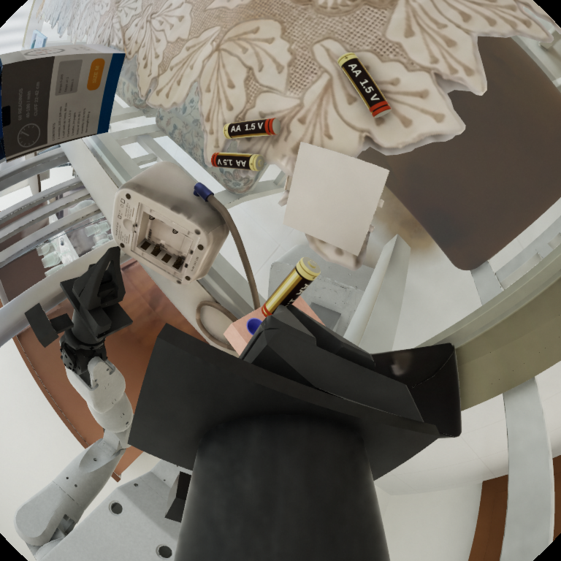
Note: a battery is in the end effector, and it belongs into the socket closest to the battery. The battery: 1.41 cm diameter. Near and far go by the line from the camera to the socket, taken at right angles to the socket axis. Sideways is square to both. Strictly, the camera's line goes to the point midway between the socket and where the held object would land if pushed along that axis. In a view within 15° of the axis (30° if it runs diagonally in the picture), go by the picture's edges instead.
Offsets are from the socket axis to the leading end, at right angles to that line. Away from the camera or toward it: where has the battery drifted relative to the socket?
Toward it
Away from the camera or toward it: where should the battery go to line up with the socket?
Away from it
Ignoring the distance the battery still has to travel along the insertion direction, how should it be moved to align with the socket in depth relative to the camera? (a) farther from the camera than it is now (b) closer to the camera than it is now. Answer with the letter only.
a
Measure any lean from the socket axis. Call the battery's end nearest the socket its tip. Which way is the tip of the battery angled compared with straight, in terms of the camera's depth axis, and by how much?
Toward the camera, 7°
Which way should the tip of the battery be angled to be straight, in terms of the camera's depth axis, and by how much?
Away from the camera, 7°
